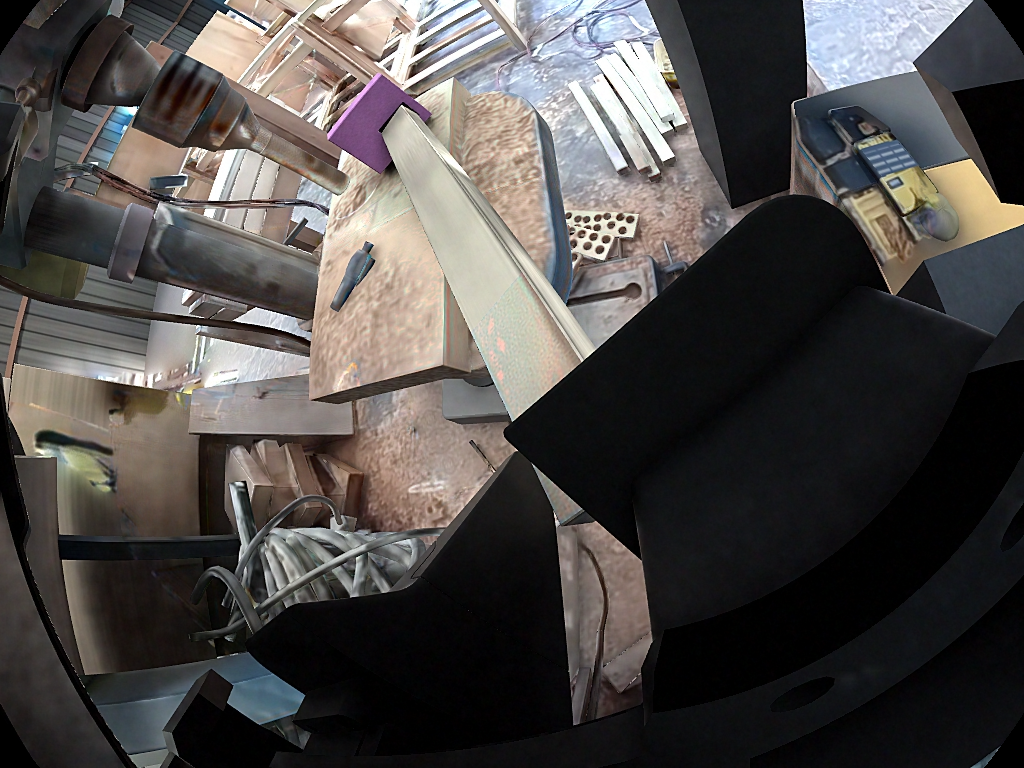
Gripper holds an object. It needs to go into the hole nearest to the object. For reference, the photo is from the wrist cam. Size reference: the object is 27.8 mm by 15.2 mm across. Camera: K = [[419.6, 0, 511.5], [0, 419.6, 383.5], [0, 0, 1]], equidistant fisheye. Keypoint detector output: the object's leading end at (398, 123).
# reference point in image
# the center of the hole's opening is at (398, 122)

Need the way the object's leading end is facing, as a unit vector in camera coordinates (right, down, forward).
[-0.37, -0.74, 0.56]
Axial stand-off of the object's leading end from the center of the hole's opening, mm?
Unclear from nearly end-on: roughly 0 to 11 mm. A side view would settle it.
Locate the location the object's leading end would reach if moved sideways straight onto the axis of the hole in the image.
(399, 123)
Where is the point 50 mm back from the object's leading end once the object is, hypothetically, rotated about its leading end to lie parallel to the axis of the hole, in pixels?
(411, 135)
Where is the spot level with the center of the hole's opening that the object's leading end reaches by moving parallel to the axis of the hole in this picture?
(398, 123)
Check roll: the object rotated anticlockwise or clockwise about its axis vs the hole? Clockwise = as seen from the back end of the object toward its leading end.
anticlockwise
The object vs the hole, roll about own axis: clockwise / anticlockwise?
anticlockwise
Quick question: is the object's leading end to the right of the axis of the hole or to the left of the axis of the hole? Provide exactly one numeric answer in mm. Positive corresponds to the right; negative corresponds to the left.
-0.4
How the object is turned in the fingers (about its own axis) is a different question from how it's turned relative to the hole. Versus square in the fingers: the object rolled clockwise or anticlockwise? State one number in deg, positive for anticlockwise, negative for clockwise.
6.6
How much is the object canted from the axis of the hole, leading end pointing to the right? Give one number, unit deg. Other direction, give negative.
1.6
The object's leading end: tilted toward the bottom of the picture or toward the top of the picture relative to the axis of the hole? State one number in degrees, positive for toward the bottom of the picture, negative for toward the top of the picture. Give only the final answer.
-4.3
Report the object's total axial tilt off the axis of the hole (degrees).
4.6°
